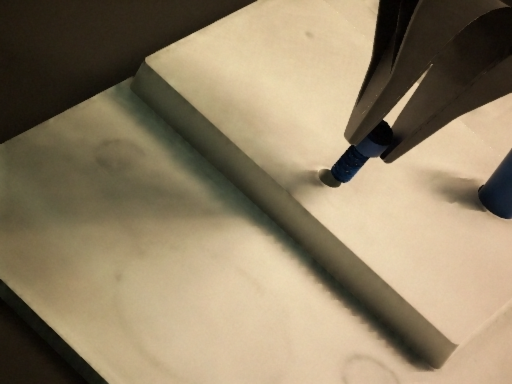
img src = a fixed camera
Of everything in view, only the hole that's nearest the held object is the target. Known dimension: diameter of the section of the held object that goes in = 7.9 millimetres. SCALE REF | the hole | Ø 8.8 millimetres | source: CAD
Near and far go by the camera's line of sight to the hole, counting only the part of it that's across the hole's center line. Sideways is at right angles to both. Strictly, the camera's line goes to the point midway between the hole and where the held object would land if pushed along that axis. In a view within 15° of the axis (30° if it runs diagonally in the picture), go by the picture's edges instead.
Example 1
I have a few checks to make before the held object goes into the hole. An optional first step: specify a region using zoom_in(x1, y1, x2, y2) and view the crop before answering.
zoom_in(280, 100, 410, 230)
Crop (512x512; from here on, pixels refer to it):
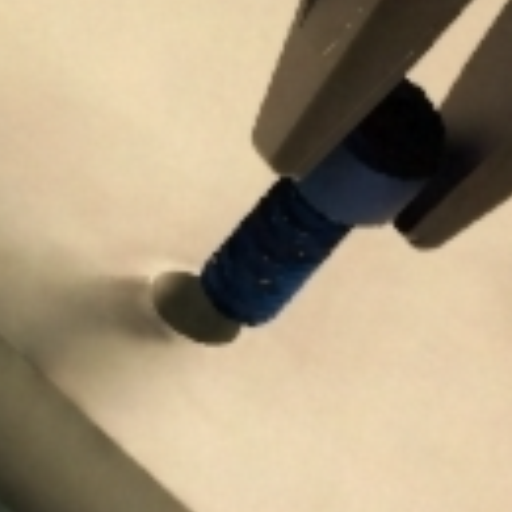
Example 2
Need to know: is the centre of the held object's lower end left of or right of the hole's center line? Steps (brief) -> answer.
Leading end at (238, 293), hole at (195, 306)
Gap along the axis ≈ 3.3 mm
Pushed straight in, it lands at (221, 317)
Its miss has a component of 27.2 px right
Scale that way ≈ 11.16 px/mm
Offset = 27.2 / 11.16 = 2.4 mm
Answer: Right
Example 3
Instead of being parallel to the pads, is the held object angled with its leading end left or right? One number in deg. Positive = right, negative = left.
2
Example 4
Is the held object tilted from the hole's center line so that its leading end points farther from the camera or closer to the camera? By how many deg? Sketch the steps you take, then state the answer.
Leading end at (238, 293)
20 mm back along its center line: (344, 170)
If it were straight, that would be at (341, 140)
The difference has a component of 20.3 px closer to the camera
At about 6.49 px/mm, that's 20.3 / 6.49 = 3.1 mm
Its tail end leans asin(3.1 / 20) = 9° that way, so its leading end points farther from the camera
Answer: Farther, 9°
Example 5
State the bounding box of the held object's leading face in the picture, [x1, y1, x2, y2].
[199, 256, 277, 330]
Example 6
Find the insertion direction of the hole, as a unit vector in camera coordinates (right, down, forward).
[-0.43, 0.66, 0.61]
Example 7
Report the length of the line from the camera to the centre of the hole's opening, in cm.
71.9 cm
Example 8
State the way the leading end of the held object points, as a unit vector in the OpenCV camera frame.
[-0.44, 0.53, 0.73]
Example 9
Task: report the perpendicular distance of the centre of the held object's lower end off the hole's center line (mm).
2.6 mm
